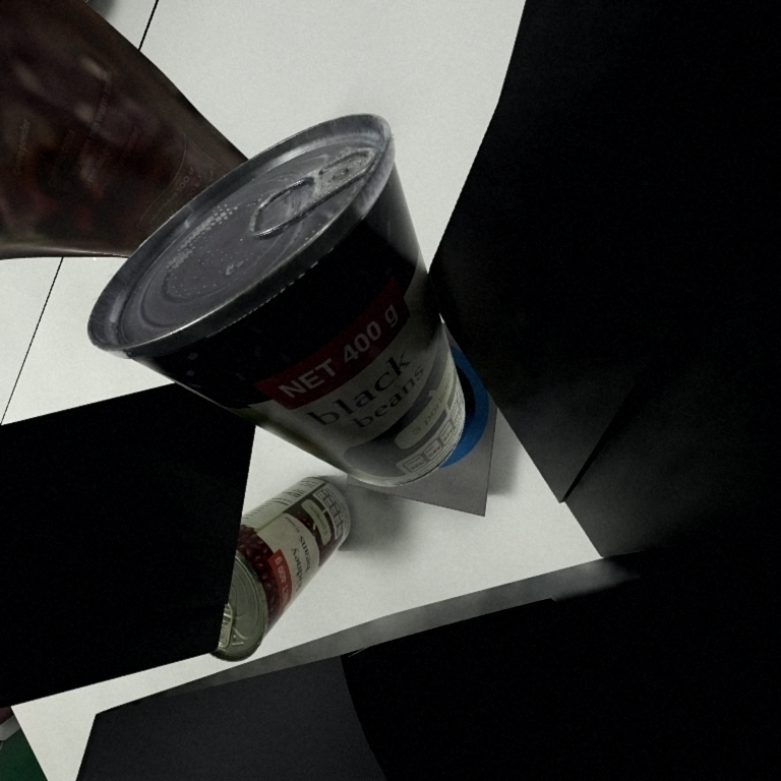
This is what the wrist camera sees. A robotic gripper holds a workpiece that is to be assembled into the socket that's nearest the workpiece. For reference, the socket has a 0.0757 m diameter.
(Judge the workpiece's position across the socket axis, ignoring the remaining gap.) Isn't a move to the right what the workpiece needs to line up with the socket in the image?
Yes

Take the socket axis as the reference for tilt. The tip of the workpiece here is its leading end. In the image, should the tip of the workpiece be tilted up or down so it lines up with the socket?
up

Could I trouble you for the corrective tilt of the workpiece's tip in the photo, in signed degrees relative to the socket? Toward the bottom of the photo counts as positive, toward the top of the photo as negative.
-33°

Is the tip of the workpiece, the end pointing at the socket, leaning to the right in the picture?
Yes
